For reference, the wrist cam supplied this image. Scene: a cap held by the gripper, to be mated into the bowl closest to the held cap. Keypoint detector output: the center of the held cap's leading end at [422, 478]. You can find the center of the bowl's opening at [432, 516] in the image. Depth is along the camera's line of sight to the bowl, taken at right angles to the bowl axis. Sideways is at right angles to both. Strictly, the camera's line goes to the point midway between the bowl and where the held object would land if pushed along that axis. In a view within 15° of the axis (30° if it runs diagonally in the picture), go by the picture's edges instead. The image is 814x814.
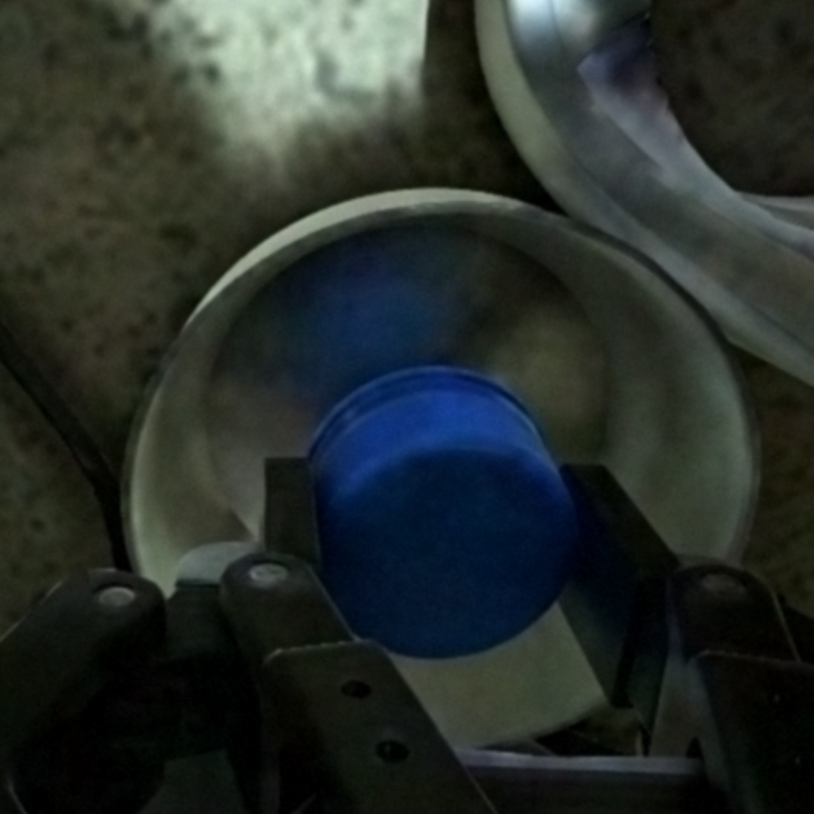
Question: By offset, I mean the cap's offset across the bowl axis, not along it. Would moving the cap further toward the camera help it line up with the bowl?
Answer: No
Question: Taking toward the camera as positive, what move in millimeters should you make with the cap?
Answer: -9 mm
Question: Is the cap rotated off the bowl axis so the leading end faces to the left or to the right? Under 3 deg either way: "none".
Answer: none
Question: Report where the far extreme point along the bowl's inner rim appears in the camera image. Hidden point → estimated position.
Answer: [502, 742]
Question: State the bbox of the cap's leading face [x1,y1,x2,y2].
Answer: [301, 365, 546, 580]
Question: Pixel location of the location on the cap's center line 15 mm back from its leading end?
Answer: [435, 522]
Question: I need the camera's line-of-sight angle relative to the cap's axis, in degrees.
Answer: 29
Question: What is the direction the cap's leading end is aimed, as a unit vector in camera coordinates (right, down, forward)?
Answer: [0.06, -0.43, 0.90]
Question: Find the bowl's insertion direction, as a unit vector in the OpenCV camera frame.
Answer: [0.05, -0.42, 0.90]
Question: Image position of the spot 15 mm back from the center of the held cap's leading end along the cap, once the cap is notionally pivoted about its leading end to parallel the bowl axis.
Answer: [435, 521]
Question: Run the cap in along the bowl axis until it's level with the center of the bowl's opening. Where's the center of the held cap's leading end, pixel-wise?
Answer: [420, 473]
